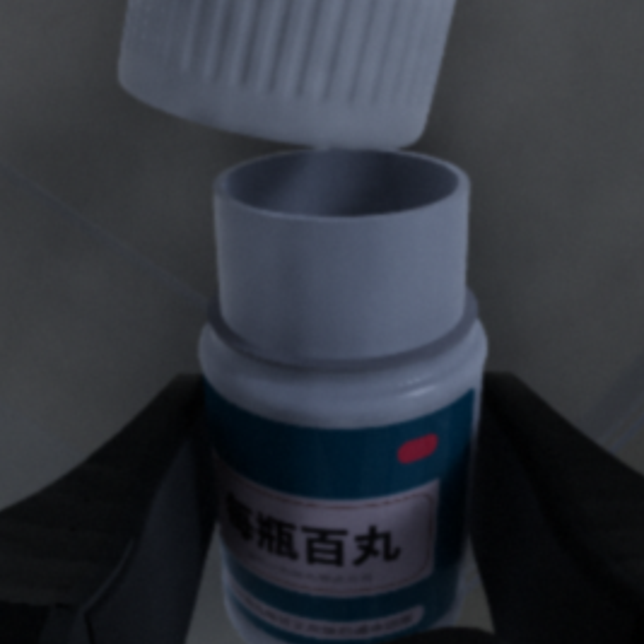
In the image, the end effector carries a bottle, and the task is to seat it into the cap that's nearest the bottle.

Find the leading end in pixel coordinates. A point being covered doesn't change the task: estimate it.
(341, 178)

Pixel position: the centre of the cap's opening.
(270, 101)

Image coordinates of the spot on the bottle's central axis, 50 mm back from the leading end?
(343, 509)

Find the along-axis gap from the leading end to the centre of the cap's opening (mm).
8 mm

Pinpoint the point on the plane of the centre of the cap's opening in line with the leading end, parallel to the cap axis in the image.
(355, 115)

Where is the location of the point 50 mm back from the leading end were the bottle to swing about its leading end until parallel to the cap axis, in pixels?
(266, 501)

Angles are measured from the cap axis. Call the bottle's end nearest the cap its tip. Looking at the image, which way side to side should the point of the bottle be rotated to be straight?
Right

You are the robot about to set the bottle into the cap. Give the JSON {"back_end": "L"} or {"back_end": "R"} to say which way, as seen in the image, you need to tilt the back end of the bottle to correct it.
{"back_end": "L"}

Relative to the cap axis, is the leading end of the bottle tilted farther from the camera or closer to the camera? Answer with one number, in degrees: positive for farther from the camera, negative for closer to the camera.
0

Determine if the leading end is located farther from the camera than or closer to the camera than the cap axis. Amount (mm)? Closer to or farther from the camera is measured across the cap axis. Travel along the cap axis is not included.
farther, 2 mm

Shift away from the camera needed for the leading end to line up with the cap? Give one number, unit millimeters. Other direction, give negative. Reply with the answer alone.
-2
